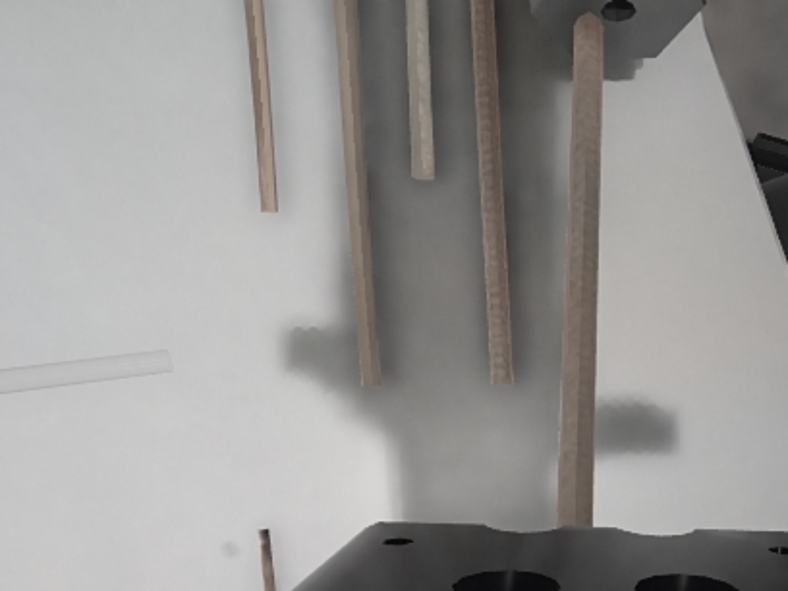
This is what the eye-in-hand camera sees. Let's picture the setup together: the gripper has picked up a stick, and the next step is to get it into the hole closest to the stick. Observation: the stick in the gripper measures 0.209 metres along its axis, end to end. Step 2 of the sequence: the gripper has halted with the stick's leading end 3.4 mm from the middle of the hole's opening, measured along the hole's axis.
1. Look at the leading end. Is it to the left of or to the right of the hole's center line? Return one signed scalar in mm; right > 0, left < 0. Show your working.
Leading end at (588, 25), hole at (618, 10)
Gap along the axis ≈ 3.4 mm
Pushed straight in, it lands at (587, 12)
Its miss has a component of 31.0 px left
Scale that way ≈ 4.01 px/mm
Offset = 31.0 / 4.01 = 7.7 mm
So: -7.7
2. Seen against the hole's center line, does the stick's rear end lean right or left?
Left
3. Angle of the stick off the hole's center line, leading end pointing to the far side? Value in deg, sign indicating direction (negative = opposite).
13
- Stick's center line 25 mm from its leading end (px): (586, 104)
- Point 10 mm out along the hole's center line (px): (621, 48)
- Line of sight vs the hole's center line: 52 degrees
